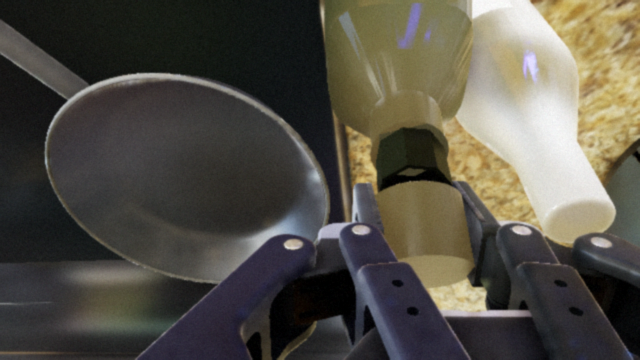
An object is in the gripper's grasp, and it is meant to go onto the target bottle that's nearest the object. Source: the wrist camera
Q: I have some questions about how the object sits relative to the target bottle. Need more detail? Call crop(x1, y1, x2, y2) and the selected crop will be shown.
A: crop(330, 130, 490, 290)
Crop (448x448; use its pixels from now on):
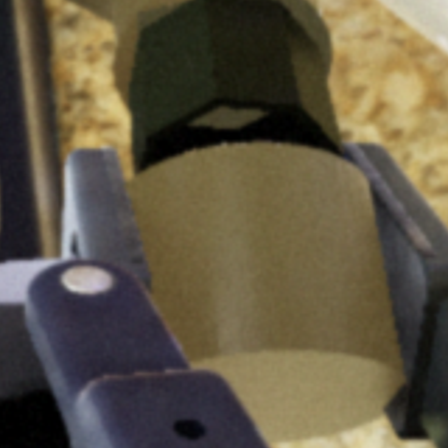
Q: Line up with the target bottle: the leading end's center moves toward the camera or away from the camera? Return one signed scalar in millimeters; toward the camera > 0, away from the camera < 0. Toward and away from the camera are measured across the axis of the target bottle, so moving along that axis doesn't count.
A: 0.6
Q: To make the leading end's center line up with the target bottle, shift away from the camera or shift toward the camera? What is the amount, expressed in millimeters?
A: Toward, 0.6 mm
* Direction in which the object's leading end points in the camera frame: [0.00, -0.86, 0.52]
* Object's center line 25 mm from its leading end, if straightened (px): (258, 364)
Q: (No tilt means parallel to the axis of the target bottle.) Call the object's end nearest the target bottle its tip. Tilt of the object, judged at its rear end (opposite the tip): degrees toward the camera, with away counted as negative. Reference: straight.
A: -18°
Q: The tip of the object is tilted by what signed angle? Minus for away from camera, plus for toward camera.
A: +18°
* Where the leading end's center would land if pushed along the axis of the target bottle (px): (233, 179)
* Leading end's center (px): (236, 205)
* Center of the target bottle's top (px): (237, 175)
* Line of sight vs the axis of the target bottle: 43 degrees
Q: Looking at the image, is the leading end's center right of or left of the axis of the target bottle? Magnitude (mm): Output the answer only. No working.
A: Left, 0.5 mm
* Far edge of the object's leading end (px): (245, 259)
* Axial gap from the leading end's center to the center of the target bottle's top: 4.6 mm
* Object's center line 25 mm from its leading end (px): (260, 398)
